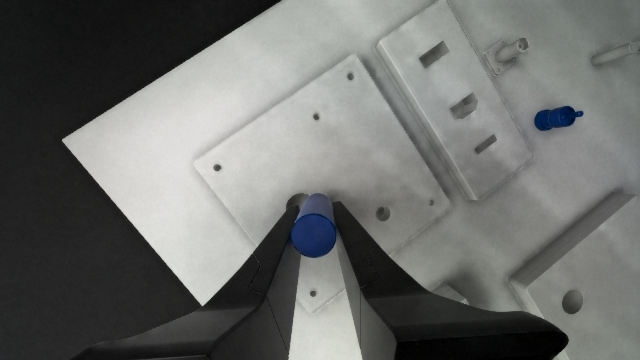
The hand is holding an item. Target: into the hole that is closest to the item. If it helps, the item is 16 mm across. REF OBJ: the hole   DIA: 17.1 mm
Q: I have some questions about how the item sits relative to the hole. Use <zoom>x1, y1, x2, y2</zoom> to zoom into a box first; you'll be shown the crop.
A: <zoom>270, 160, 370, 260</zoom>
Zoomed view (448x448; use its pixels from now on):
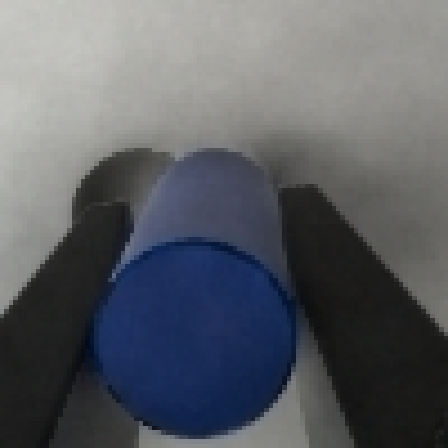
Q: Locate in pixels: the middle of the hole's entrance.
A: (140,216)
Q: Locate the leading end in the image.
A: (214,212)
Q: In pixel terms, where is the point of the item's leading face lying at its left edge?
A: (150,211)
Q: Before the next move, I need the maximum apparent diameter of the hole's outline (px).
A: 136 px
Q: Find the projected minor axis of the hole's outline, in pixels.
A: 132 px
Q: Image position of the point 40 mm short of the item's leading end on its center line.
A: (200,307)
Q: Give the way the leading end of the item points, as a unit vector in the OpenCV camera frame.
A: [0.02, -0.09, 1.00]
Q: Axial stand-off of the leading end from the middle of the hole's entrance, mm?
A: Unclear when looking along the axis: roughly 0 to 10 mm. A look from the side would settle it.
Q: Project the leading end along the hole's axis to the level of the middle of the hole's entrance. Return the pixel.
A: (210,205)
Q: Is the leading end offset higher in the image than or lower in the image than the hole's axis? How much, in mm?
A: Higher, 1.2 mm
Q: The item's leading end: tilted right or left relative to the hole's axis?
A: Right
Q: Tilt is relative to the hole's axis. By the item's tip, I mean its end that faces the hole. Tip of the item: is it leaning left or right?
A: Right.
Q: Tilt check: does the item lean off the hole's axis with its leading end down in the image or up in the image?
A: Up
